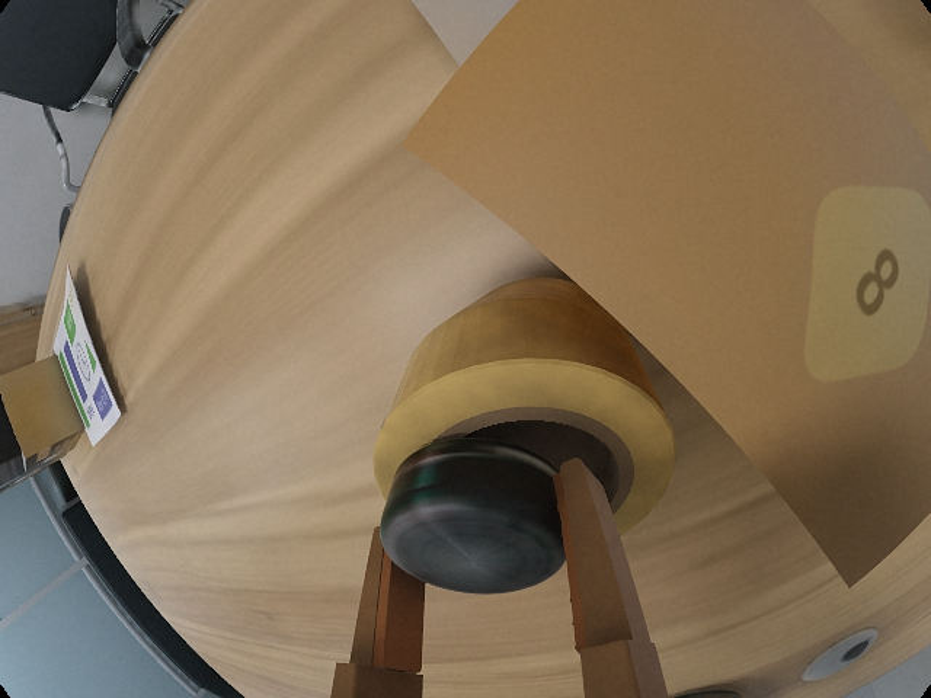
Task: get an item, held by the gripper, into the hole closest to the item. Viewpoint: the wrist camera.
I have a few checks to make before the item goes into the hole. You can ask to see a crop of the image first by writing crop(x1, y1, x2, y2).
crop(310, 228, 780, 698)
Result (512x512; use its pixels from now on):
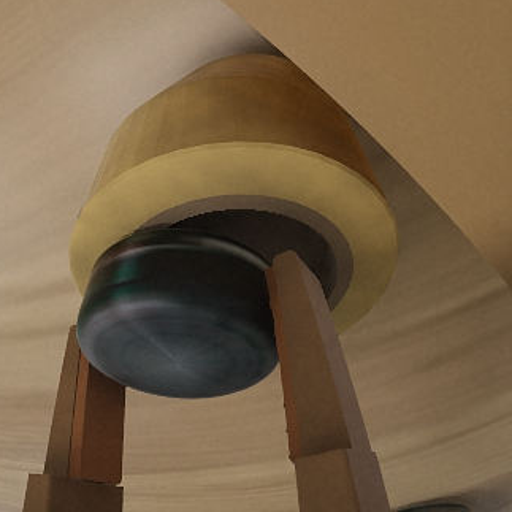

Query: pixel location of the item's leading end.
(185, 296)

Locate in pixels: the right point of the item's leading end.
(282, 298)

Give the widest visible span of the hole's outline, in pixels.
206 px

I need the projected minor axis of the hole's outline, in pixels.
130 px

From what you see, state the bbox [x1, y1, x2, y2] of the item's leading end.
[90, 226, 283, 345]

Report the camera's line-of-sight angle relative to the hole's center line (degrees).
51 degrees

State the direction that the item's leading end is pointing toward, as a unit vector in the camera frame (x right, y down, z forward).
[0.11, -0.50, 0.86]

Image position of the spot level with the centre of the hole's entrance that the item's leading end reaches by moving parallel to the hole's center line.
(186, 290)

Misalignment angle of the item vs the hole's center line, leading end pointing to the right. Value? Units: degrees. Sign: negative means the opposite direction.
+1

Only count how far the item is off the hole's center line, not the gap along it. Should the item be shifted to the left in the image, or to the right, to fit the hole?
It should be shifted to the right.

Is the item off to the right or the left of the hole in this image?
The left

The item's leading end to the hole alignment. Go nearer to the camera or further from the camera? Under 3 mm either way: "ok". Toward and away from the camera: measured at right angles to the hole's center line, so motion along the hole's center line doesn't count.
ok
